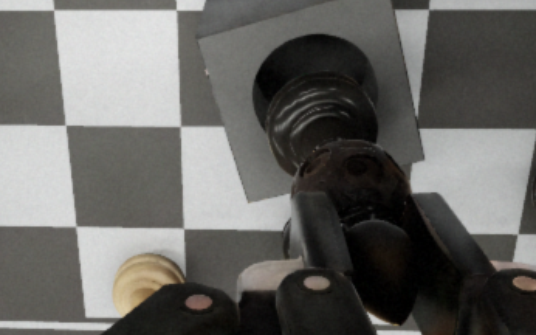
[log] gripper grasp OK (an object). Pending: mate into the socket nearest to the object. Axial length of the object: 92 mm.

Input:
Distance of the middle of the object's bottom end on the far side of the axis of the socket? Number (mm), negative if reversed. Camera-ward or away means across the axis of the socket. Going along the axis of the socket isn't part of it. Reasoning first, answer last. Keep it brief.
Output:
Leading end at (317, 120), socket at (315, 96)
Gap along the axis ≈ 0.9 mm
Pushed straight in, it lands at (317, 119)
Its miss has a component of 22.4 px away from the camera
Scale that way ≈ 3.47 px/mm
Offset = 22.4 / 3.47 = 6.5 mm
Answer: 6.5

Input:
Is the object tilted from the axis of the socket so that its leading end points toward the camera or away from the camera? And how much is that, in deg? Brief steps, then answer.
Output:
Leading end at (317, 120)
50 mm back along its center line: (351, 210)
If it were straight, that would be at (329, 205)
The difference has a component of 9.2 px away from the camera
At about 4.06 px/mm, that's 9.2 / 4.06 = 2.3 mm
Its tail end leans asin(2.3 / 50) = 3° that way, so its leading end points toward the camera
Answer: 3 degrees toward
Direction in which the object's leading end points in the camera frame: [-0.03, -0.49, 0.87]
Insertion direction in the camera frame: [0.07, -0.47, 0.88]
